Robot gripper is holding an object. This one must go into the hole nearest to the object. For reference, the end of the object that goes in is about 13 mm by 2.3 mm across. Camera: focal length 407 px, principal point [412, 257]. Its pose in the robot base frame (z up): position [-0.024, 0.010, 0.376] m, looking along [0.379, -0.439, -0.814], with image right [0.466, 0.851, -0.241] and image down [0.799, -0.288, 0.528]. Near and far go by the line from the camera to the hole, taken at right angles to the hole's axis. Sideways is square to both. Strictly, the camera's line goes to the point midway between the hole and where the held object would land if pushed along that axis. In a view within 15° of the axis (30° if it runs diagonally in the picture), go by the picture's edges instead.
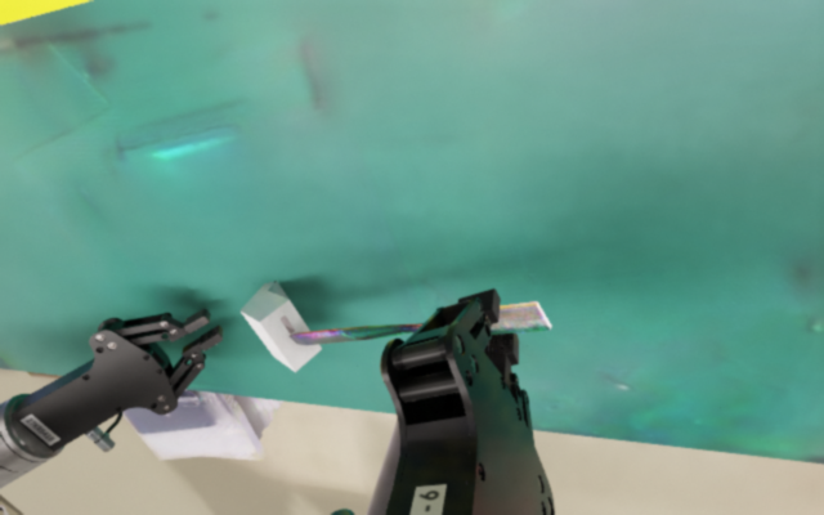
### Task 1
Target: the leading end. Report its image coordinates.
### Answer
[294, 339]

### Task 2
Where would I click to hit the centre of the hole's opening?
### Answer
[287, 324]

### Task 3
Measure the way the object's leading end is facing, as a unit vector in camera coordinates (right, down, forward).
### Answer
[-0.78, 0.18, 0.60]

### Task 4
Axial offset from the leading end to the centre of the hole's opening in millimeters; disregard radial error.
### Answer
5.1 mm

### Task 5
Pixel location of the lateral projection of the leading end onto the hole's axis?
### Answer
[290, 326]

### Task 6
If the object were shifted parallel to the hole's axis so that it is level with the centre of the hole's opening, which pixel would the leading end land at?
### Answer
[291, 338]

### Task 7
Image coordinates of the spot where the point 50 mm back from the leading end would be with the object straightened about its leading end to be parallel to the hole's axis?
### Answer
[326, 358]

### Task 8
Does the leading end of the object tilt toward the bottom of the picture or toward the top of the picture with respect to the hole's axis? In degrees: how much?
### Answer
Down, 19 degrees

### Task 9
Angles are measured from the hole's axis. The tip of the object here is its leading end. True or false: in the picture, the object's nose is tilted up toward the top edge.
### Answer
False

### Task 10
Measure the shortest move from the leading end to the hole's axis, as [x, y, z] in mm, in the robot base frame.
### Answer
[-9.7, 2.5, -2.9]

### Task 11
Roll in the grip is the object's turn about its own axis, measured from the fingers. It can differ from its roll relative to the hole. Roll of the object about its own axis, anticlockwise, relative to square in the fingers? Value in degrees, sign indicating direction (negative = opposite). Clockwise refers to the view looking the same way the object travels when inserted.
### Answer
10

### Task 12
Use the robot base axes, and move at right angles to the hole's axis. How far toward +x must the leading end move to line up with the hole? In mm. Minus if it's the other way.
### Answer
-9.7

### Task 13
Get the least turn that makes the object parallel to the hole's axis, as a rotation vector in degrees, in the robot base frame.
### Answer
[19, 1, -4]

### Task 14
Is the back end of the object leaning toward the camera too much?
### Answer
No

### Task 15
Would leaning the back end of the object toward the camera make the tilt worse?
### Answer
No

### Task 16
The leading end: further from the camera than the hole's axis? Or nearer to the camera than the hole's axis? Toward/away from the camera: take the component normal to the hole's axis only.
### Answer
Further

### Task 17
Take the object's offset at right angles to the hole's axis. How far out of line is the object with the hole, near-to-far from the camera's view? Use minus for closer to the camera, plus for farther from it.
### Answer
+7.8 mm

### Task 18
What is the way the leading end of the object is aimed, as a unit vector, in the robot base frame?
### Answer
[0.01, -0.98, -0.20]
